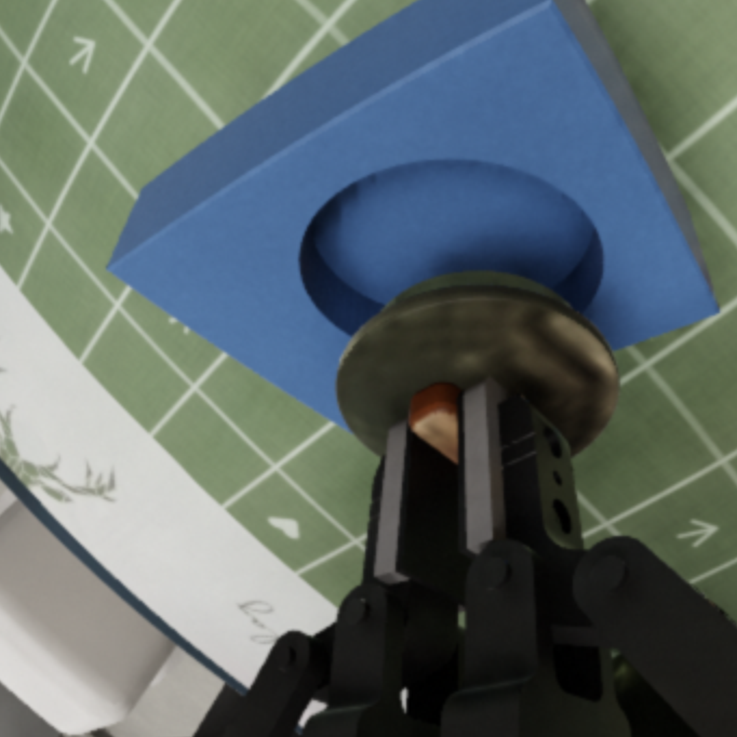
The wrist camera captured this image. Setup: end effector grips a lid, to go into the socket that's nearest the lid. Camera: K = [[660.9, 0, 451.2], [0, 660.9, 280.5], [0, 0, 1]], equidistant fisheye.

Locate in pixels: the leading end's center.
(477, 356)

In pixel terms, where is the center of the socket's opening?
(451, 278)

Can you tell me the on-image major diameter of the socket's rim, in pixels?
304 px

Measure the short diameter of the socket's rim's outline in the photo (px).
203 px

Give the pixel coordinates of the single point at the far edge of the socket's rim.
(454, 362)

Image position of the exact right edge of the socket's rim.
(602, 276)

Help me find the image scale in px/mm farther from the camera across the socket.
3.1

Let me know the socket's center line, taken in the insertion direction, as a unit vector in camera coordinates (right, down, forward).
[0.01, -0.76, 0.65]

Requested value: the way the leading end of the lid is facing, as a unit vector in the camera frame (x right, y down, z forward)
[0.02, -0.63, 0.78]

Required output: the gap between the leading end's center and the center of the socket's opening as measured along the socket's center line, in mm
7.3 mm

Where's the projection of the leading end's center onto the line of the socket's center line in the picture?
(451, 306)

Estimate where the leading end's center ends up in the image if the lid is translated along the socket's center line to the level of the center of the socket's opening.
(476, 330)

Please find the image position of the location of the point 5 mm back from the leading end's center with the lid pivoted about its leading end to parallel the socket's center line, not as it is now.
(477, 375)

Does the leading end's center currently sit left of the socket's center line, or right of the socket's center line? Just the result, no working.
right

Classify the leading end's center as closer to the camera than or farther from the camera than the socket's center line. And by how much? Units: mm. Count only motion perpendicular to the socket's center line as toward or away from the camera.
farther, 18.3 mm

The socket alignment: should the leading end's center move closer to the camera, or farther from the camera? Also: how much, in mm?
closer, 18.3 mm

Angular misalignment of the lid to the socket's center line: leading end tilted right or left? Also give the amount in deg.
right, 0.5 deg

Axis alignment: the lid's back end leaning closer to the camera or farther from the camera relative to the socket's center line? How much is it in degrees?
closer, 11.0 deg

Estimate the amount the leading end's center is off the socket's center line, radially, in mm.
19.1 mm
